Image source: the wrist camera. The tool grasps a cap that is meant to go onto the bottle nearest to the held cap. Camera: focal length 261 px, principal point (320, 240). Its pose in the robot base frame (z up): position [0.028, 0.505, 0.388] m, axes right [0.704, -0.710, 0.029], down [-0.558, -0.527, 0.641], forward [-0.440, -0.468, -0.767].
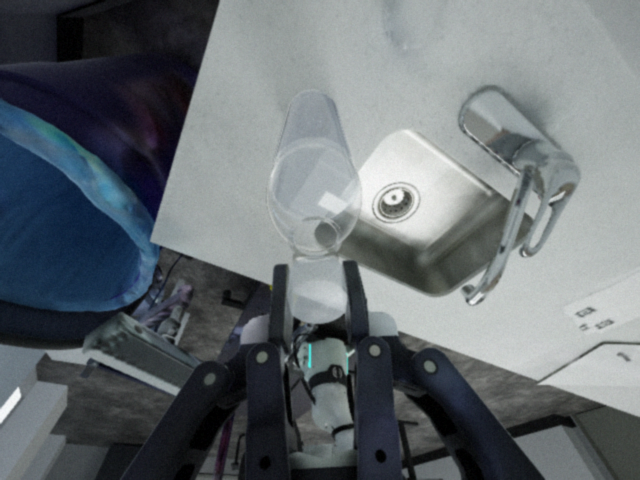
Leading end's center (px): (317, 277)
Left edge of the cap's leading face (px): (288, 278)
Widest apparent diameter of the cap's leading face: 57 px
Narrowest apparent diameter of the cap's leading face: 43 px
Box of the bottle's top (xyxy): [287, 218, 342, 260]
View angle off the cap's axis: 41.3 deg
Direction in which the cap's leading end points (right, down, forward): [-0.03, -0.54, 0.84]
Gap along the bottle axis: 29.8 mm
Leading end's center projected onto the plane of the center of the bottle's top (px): (316, 240)
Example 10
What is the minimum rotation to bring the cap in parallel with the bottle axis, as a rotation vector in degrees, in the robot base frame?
[5, -5, 0]
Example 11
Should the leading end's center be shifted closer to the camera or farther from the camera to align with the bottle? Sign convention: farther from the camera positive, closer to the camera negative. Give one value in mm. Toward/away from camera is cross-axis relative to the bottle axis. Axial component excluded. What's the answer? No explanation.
-0.3
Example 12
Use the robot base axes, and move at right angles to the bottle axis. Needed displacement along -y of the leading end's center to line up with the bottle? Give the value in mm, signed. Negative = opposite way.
-0.6
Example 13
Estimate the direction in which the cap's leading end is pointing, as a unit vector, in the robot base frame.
[-0.09, -0.08, -0.99]
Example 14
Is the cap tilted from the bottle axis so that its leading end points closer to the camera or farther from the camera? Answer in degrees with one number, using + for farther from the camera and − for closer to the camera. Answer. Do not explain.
6.9
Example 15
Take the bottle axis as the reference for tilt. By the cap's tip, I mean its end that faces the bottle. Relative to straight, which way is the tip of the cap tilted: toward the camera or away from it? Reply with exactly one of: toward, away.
away
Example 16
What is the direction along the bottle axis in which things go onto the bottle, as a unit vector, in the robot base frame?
[0.00, 0.00, -1.00]
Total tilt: 6.9 deg
